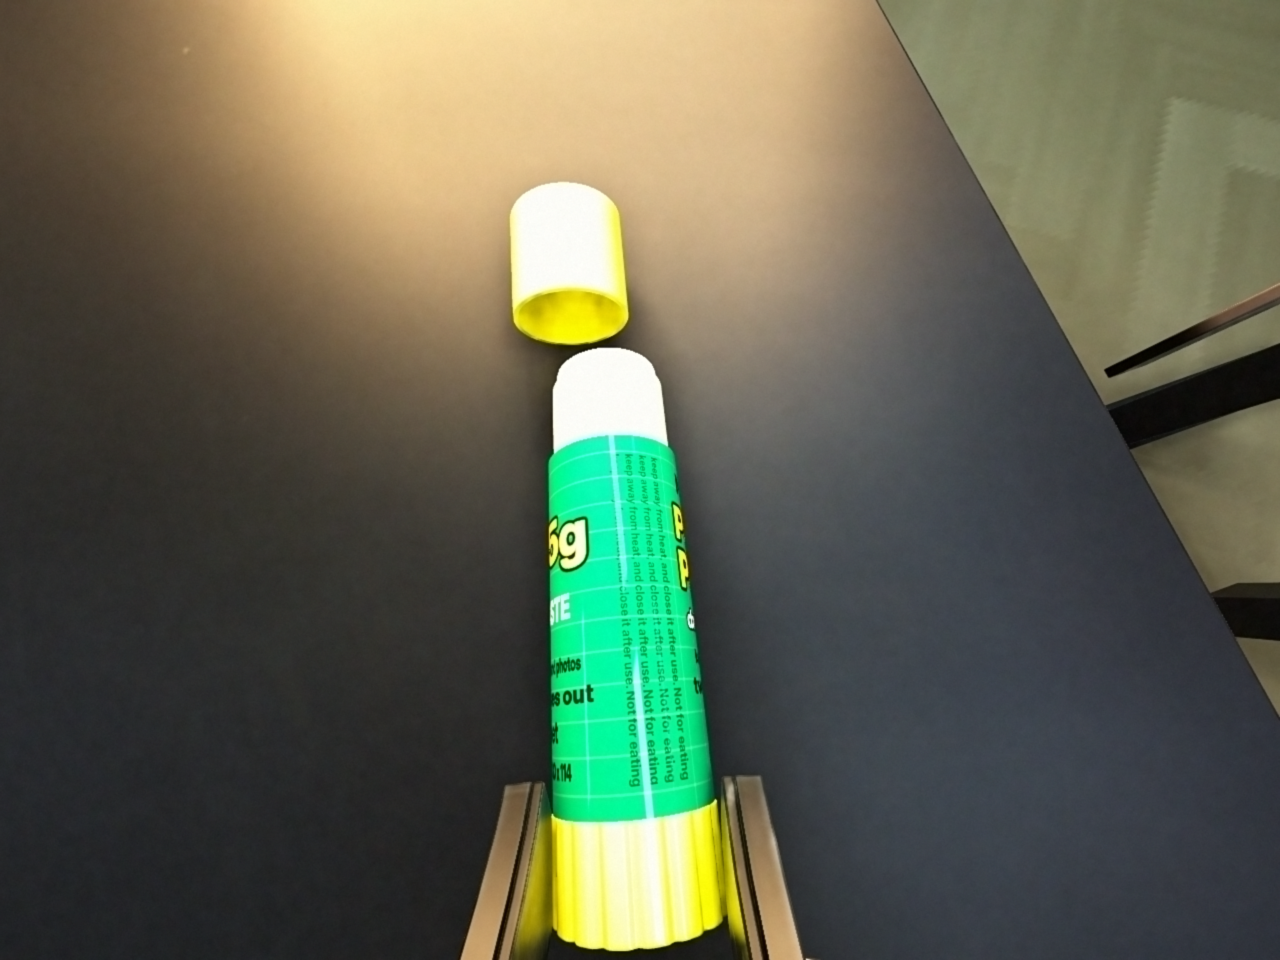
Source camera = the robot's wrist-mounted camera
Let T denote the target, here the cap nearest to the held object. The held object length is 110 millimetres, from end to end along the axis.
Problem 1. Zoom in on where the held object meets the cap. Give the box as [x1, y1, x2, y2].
[320, 120, 930, 730]
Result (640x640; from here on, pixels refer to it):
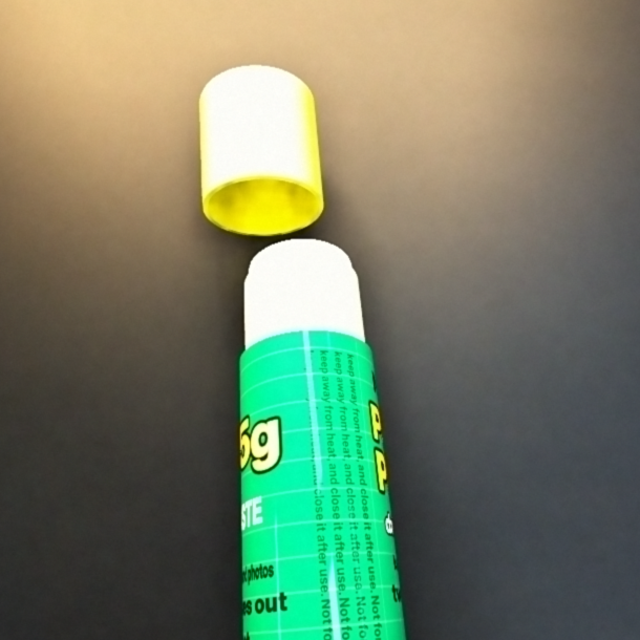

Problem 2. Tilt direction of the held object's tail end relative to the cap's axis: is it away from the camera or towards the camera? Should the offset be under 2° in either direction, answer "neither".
towards

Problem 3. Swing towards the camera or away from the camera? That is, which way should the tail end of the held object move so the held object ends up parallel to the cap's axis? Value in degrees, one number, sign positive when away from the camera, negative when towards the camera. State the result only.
12

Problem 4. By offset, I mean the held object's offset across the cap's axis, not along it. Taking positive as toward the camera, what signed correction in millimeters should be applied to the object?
-2.8 mm

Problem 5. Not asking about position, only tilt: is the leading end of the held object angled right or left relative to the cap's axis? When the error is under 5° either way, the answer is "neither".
neither

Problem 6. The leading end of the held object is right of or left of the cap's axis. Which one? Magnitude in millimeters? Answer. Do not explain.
right, 8.0 mm

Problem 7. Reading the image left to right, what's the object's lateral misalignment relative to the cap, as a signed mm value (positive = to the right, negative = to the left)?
+8.0 mm
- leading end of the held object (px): (300, 269)
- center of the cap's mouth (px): (264, 209)
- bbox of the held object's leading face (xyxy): [248, 237, 351, 297]
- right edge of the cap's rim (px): (318, 207)
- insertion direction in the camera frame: [-0.08, -0.98, 0.20]
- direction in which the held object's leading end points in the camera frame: [-0.08, -0.91, 0.40]
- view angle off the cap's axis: 61°
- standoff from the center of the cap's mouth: 17.8 mm
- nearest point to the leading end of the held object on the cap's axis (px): (267, 275)
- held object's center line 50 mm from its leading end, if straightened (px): (315, 479)
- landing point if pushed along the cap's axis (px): (295, 202)
